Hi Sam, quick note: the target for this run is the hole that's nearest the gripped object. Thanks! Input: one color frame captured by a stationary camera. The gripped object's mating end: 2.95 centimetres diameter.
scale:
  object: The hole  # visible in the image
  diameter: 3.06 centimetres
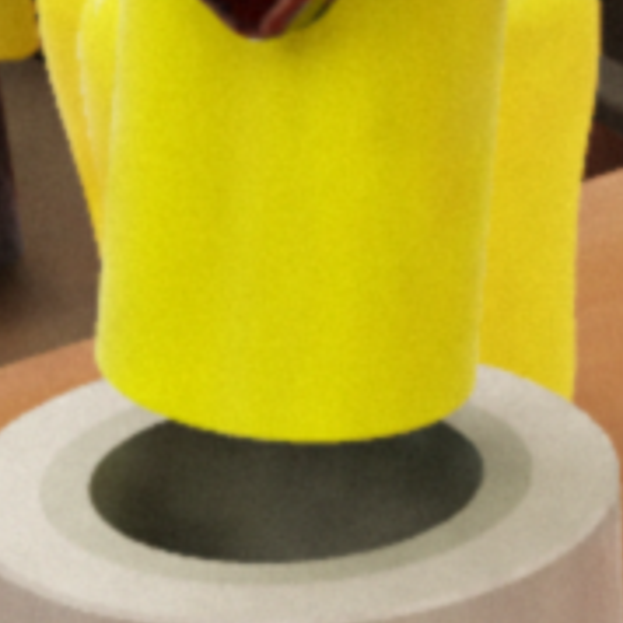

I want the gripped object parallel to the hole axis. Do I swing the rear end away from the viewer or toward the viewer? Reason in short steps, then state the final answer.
If it were straight, the gripped object would be seen about 66° from end-on
It's seen about 68° from end-on
Its rear end leans 68 - 66 = 2° away from the viewer, so its bottom points toward the viewer
=> Toward
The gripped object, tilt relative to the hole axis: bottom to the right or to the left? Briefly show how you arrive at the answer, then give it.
Bottom at (285, 370)
20 mm back along its center line: (302, 127)
If it were straight, that would be at (271, 130)
The difference has a component of 31.9 px to the right
At about 13.13 px/mm, that's 31.9 / 13.13 = 2.4 mm
Its rear end leans asin(2.4 / 20) = 7° that way, so its bottom points to the left
=> Left
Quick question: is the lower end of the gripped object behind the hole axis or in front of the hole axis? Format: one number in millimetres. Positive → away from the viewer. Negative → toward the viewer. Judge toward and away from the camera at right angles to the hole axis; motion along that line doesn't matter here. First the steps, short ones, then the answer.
Bottom at (285, 370), hole at (286, 478)
Gap along the axis ≈ 7.6 mm
Pushed straight in, it lands at (290, 460)
Its miss has a component of 17.3 px away from the viewer
Scale that way ≈ 5.4 px/mm
Offset = 17.3 / 5.4 = 3.2 mm
=> +3.2
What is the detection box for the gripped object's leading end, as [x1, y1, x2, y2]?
[95, 299, 475, 444]
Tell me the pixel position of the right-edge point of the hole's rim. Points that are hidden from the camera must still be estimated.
(484, 466)
